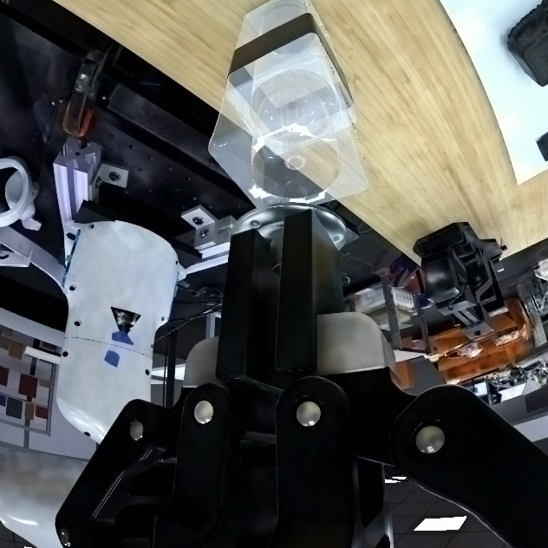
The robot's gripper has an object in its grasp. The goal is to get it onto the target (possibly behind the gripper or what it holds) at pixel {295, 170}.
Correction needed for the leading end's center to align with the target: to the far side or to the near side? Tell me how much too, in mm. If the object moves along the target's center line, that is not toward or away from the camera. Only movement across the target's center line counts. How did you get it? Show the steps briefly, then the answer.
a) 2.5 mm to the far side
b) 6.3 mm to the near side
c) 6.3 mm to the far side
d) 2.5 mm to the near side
Leading end at (289, 238), target at (295, 170)
Gap along the axis ≈ 31.4 mm
Pushed straight on, it lands at (285, 157)
Its miss has a component of 13.2 px to the near side
Scale that way ≈ 2.08 px/mm
Offset = 13.2 / 2.08 = 6.3 mm
=> c

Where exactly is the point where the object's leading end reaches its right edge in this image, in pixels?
(347, 234)

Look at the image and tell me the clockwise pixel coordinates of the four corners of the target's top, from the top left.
(202, 147), (340, 96), (373, 190), (266, 221)

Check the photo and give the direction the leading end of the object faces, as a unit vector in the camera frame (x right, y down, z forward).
[-0.06, -0.82, 0.58]

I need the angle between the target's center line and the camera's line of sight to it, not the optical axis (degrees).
46

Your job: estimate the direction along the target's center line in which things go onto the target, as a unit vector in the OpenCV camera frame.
[-0.05, -0.82, 0.57]
